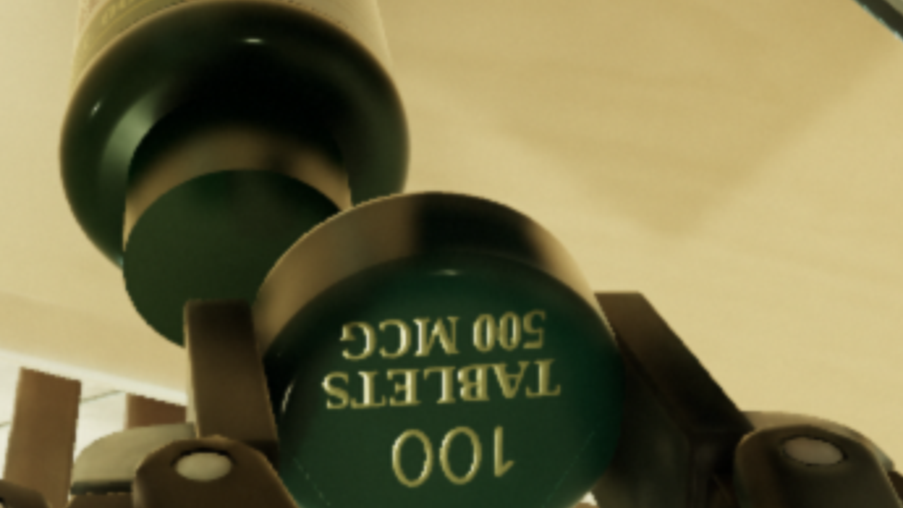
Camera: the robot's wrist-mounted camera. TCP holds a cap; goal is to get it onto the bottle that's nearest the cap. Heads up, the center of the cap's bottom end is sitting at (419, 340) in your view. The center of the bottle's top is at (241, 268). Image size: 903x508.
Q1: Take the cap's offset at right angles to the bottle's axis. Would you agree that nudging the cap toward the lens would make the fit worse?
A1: Yes

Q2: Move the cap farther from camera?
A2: Yes

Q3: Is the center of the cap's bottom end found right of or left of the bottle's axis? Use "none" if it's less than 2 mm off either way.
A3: Right

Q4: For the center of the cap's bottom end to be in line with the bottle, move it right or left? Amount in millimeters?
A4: Left, 20.0 mm

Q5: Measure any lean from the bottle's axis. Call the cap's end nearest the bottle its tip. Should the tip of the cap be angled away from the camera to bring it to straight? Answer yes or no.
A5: no

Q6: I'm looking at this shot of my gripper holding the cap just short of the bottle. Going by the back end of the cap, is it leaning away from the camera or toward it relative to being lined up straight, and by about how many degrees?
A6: Toward the camera, 5°

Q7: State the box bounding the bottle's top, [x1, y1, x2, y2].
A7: [123, 168, 361, 358]

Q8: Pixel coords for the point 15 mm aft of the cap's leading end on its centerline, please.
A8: (439, 424)

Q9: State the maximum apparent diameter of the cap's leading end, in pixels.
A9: 350 px

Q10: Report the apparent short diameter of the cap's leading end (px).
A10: 286 px

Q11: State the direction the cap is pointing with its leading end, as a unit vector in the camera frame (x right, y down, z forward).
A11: [-0.01, -0.44, 0.90]

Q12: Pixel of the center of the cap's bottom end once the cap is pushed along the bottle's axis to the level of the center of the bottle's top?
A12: (393, 218)

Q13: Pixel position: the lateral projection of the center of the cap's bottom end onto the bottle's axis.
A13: (249, 393)
